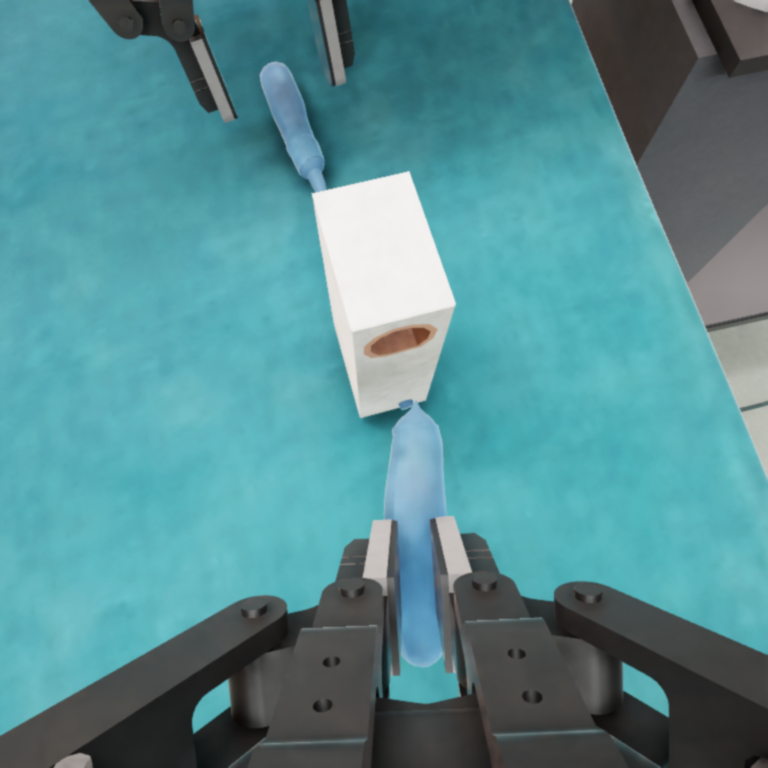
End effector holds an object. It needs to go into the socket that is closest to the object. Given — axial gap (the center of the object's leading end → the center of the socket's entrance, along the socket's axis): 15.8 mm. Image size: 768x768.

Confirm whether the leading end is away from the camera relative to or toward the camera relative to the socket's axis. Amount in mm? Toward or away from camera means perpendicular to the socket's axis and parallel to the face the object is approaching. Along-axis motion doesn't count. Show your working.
Leading end at (415, 399), socket at (400, 341)
Gap along the axis ≈ 15.8 mm
Pushed straight in, it lands at (400, 350)
Its miss has a component of 8.3 px away from the camera
Scale that way ≈ 1.17 px/mm
Offset = 8.3 / 1.17 = 7.1 mm
=> Away, 7.1 mm

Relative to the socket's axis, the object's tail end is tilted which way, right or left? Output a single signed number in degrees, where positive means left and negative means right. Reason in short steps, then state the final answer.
Leading end at (415, 399)
50 mm back along its center line: (413, 580)
If it were straight, that would be at (470, 573)
The difference has a component of 55.8 px left
At about 3.74 px/mm, that's 55.8 / 3.74 = 14.9 mm
Its tail end leans asin(14.9 / 50) = 17° that way, so its leading end points right
=> 17
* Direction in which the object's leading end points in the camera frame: [0.03, -0.96, 0.26]
